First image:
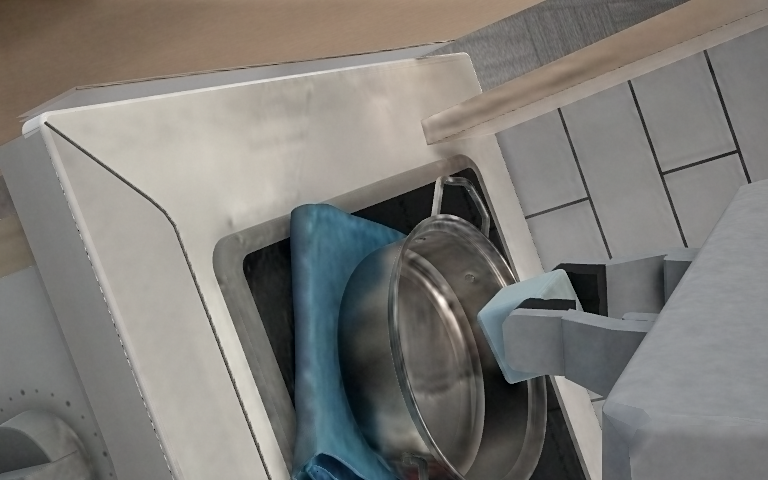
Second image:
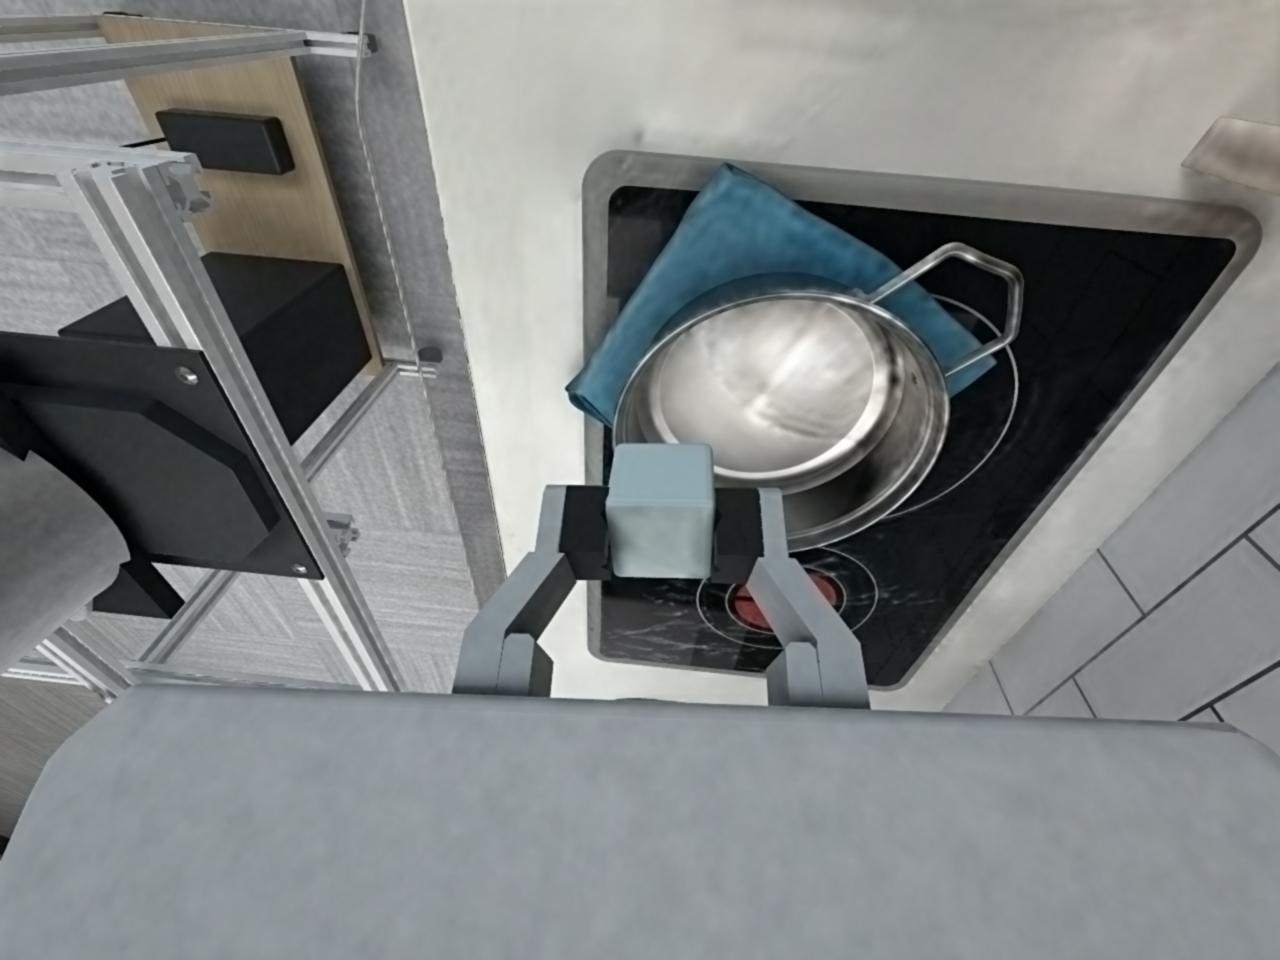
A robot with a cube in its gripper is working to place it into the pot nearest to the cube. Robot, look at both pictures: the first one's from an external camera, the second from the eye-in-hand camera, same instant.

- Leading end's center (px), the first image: (503, 335)
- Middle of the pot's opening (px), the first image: (477, 351)
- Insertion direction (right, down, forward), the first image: [-0.80, 0.27, 0.53]
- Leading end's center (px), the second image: (664, 479)
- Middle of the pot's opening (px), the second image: (771, 448)
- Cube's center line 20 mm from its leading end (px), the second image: (661, 534)
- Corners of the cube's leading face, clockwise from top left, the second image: (615, 440), (712, 440), (709, 513), (622, 512)
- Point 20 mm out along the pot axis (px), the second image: (778, 492)
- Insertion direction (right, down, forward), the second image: [0.08, -0.67, 0.74]
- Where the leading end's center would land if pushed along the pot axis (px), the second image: (669, 413)
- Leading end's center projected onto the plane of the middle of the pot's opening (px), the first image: (425, 355)
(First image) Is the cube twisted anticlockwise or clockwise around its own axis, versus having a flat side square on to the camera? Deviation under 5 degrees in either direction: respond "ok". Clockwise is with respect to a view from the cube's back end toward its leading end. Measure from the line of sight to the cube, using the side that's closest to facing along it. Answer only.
Anticlockwise
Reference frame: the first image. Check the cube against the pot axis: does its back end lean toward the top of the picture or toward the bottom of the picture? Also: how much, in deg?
Up, 2 degrees
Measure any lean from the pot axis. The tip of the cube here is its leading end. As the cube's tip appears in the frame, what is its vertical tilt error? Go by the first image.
Tip tilted down
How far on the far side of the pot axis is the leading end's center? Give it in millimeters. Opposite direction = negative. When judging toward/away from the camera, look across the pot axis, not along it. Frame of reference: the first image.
-33.9
